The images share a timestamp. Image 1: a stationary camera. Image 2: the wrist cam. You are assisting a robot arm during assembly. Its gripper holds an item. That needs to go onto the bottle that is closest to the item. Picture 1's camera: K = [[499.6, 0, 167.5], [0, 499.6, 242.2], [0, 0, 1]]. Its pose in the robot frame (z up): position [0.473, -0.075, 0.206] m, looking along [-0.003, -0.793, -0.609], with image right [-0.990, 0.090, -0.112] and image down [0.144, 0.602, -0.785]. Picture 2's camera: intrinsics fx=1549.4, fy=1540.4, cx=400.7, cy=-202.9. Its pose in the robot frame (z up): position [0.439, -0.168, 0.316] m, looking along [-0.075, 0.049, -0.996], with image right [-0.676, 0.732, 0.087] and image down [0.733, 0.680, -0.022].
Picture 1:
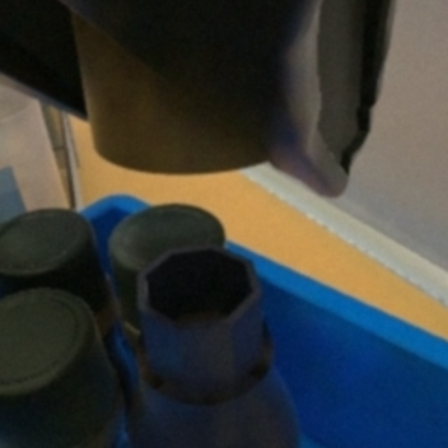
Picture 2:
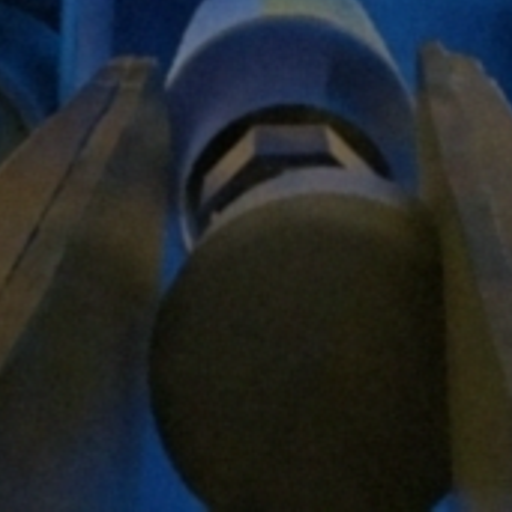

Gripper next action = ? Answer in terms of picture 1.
Tilt the item's rear end 7 degrees nearer to the camera, pivoting on its leading end. Shift the item 2.3 mm to the left and 1.4 mm further from the camera. Then slide it straight on.
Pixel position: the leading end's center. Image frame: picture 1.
[198, 134]
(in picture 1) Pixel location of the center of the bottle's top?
[197, 283]
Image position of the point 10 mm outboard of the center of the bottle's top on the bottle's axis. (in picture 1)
[192, 234]
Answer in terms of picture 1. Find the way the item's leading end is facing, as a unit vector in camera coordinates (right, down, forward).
[0.09, 0.86, 0.51]
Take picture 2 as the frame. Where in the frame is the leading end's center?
[327, 321]
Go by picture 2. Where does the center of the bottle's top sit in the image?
[292, 246]
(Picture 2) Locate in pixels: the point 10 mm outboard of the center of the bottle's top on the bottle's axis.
[294, 273]
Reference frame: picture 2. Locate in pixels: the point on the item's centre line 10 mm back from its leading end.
[324, 346]
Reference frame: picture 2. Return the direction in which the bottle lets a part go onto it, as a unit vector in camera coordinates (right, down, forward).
[-0.09, 0.02, 1.00]
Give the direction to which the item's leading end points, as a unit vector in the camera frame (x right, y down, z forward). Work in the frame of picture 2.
[-0.03, 0.13, 0.99]
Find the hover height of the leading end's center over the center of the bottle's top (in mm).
27.0
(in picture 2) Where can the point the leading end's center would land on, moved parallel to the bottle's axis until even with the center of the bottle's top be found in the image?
[317, 241]
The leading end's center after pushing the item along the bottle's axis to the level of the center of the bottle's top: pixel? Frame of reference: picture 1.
[211, 288]
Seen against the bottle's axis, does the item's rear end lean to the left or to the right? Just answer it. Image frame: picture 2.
left
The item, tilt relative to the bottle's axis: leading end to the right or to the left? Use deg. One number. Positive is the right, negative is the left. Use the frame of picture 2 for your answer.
+4
